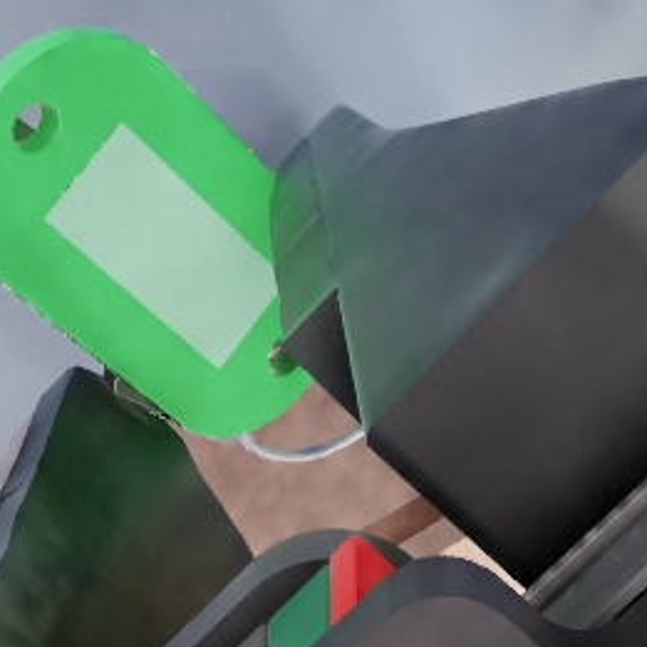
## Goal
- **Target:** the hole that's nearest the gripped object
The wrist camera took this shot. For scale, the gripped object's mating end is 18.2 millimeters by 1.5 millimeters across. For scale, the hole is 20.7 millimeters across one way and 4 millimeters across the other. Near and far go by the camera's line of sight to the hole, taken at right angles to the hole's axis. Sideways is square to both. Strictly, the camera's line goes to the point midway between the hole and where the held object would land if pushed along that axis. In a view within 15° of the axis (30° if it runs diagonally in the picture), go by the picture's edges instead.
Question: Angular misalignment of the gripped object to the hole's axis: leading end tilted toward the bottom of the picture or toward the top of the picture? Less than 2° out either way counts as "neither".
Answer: neither
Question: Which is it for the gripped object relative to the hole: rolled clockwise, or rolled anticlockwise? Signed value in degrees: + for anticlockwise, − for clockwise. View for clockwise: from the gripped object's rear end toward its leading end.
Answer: +10
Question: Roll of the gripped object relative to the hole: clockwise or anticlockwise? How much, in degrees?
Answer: 10° anticlockwise
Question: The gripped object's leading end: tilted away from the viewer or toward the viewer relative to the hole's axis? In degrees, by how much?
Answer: 1° toward
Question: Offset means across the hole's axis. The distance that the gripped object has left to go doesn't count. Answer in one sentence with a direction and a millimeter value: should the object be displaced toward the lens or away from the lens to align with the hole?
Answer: It should be displaced 3 mm away from the lens.
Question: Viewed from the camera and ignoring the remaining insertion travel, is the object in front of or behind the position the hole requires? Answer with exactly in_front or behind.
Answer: in_front
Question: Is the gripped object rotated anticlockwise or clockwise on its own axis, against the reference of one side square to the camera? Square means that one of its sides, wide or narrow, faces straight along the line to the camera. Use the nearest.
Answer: clockwise
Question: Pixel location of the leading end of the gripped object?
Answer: (369, 429)
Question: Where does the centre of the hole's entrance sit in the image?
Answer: (359, 549)
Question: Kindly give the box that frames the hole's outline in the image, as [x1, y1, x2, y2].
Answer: [275, 490, 444, 606]
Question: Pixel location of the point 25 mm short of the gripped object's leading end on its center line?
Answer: (230, 312)
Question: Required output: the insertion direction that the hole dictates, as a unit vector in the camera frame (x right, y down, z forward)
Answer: [0.52, 0.55, 0.65]
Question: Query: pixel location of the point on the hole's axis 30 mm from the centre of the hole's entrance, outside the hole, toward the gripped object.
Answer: (205, 424)
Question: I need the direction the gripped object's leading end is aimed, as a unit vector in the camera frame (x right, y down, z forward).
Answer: [0.54, 0.54, 0.65]
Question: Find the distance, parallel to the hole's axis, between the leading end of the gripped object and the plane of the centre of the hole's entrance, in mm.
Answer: 14 mm
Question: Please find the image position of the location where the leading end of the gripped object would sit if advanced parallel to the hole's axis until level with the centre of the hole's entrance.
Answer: (434, 489)
